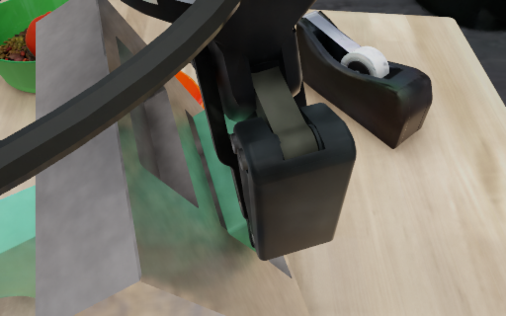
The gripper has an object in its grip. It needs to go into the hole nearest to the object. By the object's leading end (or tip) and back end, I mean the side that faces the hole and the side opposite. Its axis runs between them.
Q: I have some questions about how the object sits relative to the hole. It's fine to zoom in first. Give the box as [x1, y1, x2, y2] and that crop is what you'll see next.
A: [70, 16, 370, 316]
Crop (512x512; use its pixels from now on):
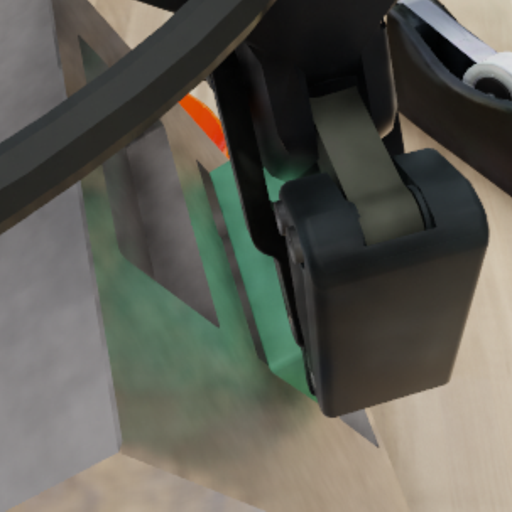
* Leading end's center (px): (265, 288)
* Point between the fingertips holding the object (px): (307, 285)
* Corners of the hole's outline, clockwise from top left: (195, 157), (253, 219), (317, 402), (255, 356)
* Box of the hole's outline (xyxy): [195, 157, 317, 402]
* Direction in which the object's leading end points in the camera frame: [-0.86, 0.48, 0.18]
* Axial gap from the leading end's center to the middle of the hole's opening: 1.8 mm
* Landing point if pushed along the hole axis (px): (260, 291)
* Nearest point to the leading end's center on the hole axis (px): (259, 273)
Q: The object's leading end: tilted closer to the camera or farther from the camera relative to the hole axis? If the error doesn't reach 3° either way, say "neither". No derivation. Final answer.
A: neither
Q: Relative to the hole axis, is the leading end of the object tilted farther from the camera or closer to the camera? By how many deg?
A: Farther, 1.4°
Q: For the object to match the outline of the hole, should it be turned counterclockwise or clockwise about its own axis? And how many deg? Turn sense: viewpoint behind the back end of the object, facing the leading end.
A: Clockwise, 0.8°
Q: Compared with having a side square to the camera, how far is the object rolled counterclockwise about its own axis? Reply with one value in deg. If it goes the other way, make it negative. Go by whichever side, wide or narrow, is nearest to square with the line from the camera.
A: -35.2
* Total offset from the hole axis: 5.4 mm
